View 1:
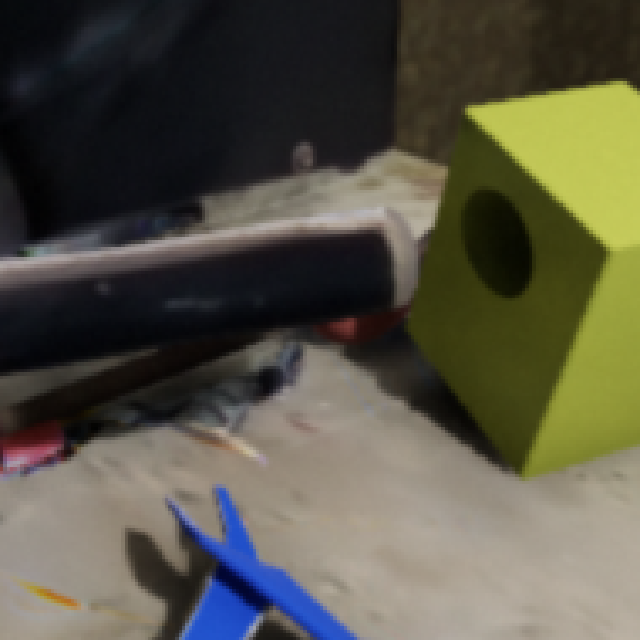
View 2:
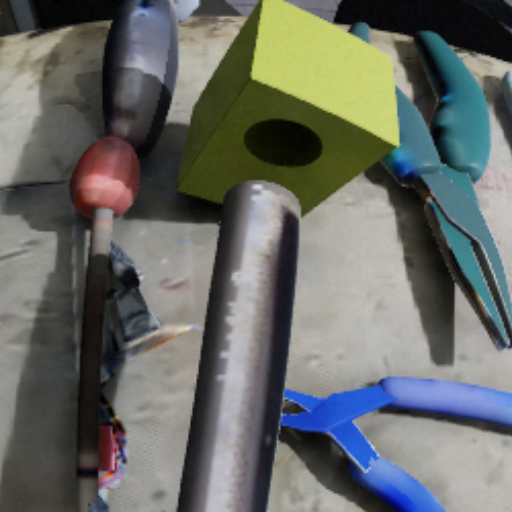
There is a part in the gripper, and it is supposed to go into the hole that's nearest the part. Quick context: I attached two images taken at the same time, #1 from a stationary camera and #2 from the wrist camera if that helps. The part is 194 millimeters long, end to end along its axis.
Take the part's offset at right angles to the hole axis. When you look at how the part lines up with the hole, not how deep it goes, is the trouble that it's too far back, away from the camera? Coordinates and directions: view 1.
Yes
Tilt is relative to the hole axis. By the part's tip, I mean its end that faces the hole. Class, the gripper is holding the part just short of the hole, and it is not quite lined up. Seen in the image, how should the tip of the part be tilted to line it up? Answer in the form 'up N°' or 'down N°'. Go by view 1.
up 3°
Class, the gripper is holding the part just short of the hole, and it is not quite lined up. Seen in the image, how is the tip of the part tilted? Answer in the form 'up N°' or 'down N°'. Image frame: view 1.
down 3°
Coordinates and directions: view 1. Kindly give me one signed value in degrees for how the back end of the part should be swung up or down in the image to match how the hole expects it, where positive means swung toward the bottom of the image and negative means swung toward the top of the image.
+3°
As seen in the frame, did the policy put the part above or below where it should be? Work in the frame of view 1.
Above
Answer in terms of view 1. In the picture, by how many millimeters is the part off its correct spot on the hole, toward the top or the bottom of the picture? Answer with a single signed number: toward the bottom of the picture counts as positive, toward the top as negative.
-1 mm
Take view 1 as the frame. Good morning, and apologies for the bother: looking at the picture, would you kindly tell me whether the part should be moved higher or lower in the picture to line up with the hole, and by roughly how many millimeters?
Lower, by 1 mm
